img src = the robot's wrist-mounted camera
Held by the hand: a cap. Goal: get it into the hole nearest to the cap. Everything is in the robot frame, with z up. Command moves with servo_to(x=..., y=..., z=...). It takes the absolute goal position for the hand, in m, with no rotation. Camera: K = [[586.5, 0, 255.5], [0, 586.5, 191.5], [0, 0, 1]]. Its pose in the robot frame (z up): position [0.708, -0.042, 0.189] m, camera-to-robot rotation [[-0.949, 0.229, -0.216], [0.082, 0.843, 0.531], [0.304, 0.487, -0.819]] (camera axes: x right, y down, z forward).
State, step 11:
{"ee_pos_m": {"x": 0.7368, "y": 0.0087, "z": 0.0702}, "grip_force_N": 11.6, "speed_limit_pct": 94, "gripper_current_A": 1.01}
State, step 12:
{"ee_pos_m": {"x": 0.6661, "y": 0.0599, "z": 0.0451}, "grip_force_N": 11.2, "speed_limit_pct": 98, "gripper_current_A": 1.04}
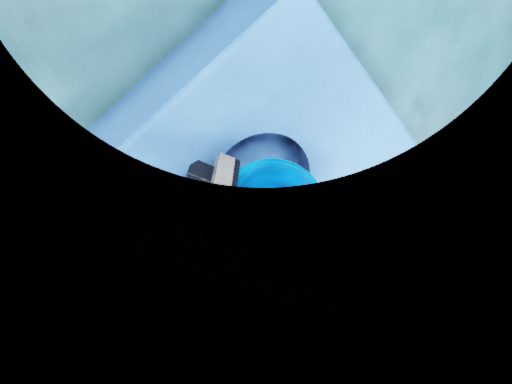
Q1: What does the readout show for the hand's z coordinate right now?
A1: 0.0451 m
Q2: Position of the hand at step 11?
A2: {"x": 0.7368, "y": 0.0087, "z": 0.0702}
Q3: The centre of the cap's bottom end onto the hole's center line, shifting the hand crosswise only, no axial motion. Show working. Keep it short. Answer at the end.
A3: Now at {"x": 0.6661, "y": 0.0599, "z": 0.0451}
Move by {"x": -0.0003, "y": -0.0029, "z": 0.0000}
x: 0.6661 - 0.0003 = 0.6658
y: 0.0599 - 0.0029 = 0.0570
z: 0.0451 + 0.0000 = 0.0451
Answer: servo_to(x=0.6658, y=0.0570, z=0.0451)
